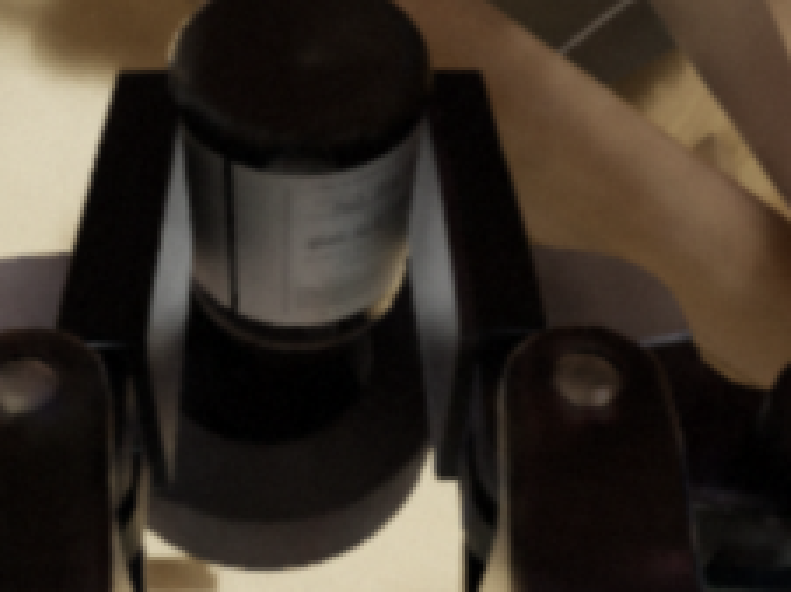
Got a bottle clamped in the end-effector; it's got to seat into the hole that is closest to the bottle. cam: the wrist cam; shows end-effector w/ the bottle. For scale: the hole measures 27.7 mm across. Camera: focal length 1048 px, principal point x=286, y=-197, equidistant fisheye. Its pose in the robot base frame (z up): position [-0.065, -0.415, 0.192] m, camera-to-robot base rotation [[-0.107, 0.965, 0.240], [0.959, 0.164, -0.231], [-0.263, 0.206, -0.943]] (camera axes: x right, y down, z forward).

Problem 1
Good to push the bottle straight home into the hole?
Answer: No. Swing the bottle's rear end 4 deg toward the viewer, pivoting on its leading end. Move the bottle 3.8 mm to the left and 4.2 mm toward the viewer. Then slide it straight in.

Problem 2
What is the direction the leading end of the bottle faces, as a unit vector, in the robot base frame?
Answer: [0.96, 0.02, -0.28]

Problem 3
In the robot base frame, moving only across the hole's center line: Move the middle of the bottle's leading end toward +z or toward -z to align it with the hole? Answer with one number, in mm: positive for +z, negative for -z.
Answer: +4.8

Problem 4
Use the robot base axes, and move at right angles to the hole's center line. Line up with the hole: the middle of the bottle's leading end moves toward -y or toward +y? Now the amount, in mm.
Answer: 2.5 mm -y

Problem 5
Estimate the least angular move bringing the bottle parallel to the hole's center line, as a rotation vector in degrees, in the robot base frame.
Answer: [0, 4, -1]

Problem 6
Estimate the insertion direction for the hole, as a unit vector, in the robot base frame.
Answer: [0.94, 0.00, -0.34]
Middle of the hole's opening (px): x=263, y=347
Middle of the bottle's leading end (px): x=293, y=305
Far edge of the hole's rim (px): x=264, y=258
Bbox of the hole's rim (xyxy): [155, 259, 371, 443]
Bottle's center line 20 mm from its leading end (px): x=296, y=212
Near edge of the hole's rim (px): x=261, y=444
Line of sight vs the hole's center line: 27 deg
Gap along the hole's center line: 3.8 mm
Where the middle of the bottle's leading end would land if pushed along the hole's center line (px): x=293, y=319
